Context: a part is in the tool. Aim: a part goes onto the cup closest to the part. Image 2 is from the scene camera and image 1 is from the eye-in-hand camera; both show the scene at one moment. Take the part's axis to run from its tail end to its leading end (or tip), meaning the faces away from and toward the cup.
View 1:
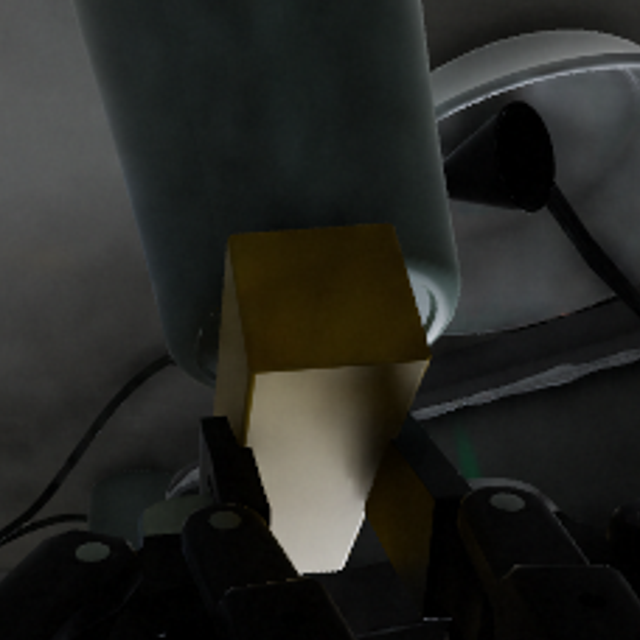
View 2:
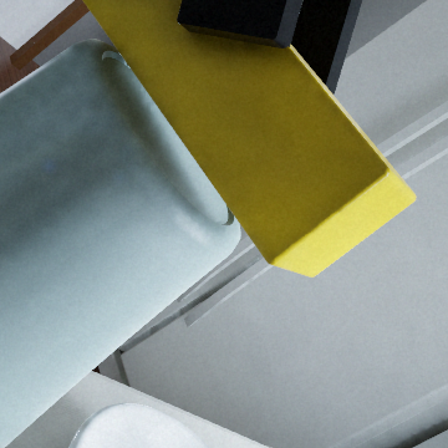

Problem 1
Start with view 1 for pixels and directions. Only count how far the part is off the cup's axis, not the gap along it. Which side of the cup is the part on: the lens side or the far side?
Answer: the far side
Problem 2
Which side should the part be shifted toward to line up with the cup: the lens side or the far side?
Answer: the lens side
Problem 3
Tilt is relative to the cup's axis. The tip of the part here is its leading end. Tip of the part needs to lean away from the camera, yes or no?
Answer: No
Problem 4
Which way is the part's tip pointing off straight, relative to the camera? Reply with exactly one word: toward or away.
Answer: away
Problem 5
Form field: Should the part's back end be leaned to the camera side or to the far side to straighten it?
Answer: The back end should be leaned 5° to the far side.
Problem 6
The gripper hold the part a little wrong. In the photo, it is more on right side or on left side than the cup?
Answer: Left side
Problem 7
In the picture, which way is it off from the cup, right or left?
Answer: left
